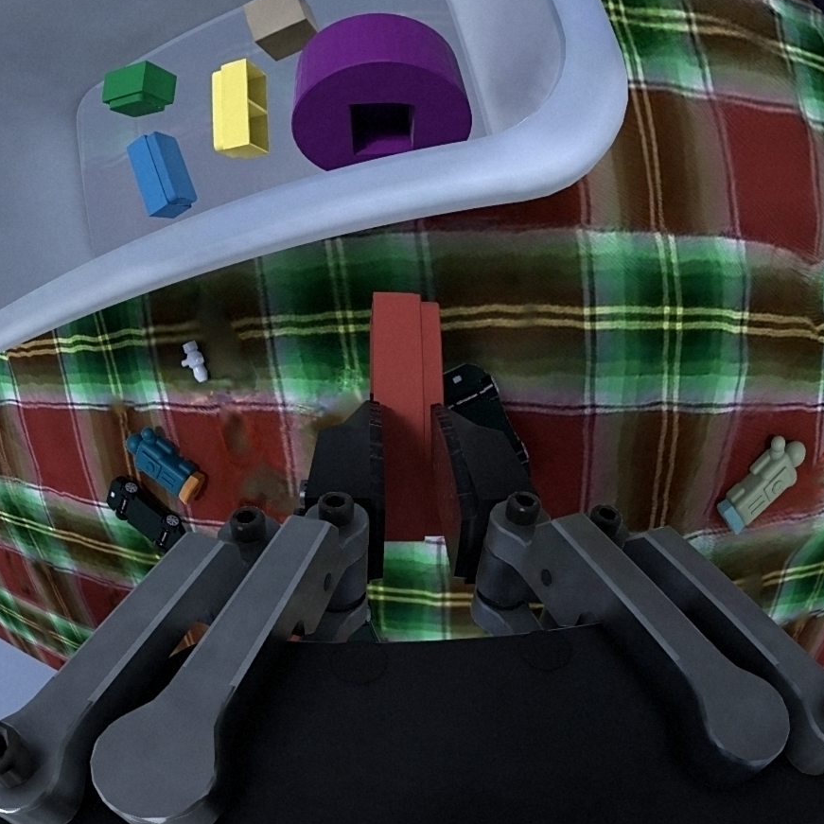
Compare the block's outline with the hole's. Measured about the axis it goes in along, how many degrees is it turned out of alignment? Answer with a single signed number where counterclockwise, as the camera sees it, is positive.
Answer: -4 degrees

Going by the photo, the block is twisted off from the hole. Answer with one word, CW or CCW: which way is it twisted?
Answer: CW

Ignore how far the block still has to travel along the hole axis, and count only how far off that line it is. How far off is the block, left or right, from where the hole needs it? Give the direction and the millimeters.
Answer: 2 mm right

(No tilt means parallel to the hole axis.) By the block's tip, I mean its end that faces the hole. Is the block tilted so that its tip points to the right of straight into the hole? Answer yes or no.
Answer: yes

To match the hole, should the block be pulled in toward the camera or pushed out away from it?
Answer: Pulled in

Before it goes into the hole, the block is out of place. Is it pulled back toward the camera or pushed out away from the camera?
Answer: Pushed out
